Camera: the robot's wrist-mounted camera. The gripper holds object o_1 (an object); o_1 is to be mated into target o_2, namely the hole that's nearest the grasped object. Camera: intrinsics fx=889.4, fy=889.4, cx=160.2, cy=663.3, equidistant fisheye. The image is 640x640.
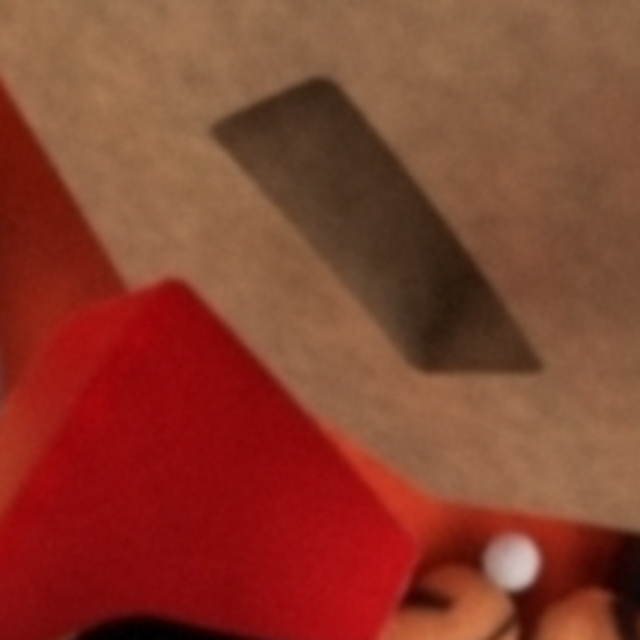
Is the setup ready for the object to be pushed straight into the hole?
No. Swing the object's tail end 4° left and 8° farther from the camera, pivoting on its leading end. Then push it straight in.
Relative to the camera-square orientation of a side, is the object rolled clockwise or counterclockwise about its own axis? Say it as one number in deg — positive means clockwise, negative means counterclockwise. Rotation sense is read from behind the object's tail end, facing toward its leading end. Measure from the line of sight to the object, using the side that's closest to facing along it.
32
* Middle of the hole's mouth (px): (381, 244)
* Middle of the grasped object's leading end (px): (255, 426)
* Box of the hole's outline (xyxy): [202, 70, 549, 374]
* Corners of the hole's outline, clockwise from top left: (202, 128), (327, 70), (549, 374), (416, 374)
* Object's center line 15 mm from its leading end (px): (154, 602)
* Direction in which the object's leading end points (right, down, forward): [0.48, -0.85, 0.21]
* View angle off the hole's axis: 55°
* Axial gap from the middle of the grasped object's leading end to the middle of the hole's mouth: 1.9 cm
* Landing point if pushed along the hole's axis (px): (383, 244)
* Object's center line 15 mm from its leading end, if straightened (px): (137, 599)
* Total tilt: 9°
